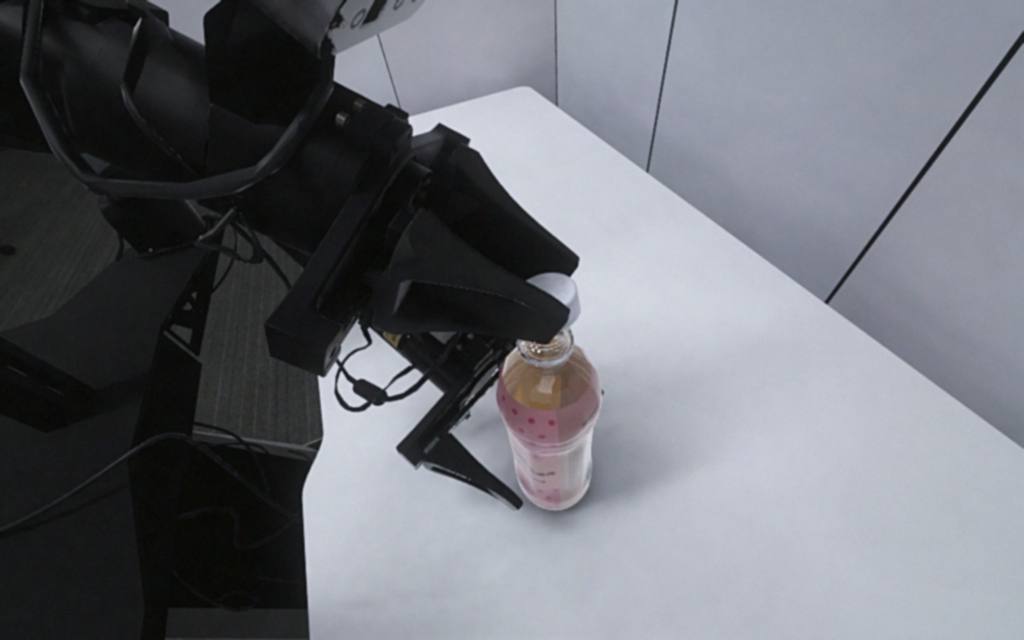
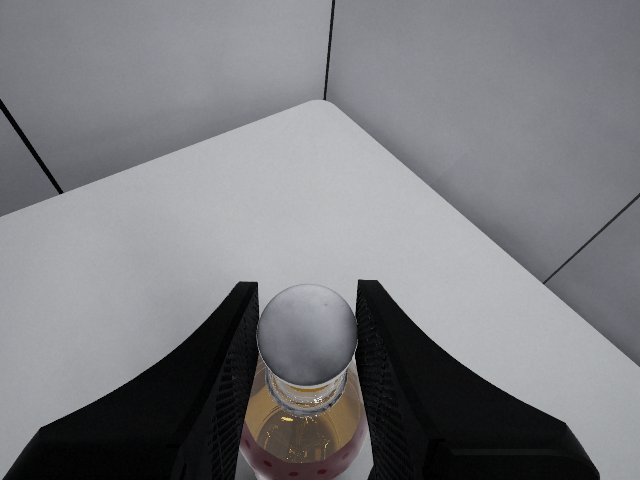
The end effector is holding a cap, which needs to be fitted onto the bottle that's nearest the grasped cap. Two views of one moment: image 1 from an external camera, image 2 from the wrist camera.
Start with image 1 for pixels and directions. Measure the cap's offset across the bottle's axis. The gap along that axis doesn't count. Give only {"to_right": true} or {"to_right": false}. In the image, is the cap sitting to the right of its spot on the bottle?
{"to_right": true}
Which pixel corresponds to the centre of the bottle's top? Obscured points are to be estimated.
(544, 324)
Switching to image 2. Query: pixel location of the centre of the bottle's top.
(308, 357)
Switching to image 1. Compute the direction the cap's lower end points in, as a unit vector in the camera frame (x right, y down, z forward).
[0.27, 0.71, 0.65]
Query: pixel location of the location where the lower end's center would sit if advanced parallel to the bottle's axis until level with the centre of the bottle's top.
(550, 324)
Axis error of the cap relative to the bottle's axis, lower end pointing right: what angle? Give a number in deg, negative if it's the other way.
10
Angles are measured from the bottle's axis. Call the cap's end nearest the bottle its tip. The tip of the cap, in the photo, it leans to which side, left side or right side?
right
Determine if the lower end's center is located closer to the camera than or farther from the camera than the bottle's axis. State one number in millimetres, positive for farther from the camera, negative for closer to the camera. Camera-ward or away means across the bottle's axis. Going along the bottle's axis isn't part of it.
0
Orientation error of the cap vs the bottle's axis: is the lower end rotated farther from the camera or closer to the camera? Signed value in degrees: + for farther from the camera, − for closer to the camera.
-7
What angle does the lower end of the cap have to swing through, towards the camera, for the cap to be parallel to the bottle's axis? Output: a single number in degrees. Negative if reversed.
-7
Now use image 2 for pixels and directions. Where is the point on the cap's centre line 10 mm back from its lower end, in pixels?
(307, 332)
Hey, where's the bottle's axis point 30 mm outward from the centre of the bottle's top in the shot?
(313, 319)
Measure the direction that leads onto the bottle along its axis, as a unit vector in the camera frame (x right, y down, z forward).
[-0.07, 0.59, 0.81]
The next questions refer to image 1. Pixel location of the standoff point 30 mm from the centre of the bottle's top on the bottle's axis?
(542, 281)
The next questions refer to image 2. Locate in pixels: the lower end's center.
(308, 339)
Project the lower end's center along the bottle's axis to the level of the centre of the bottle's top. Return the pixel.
(307, 349)
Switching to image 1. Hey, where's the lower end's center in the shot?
(549, 312)
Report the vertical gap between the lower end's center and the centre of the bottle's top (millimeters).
9 mm
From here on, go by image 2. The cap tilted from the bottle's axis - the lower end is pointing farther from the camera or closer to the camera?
farther
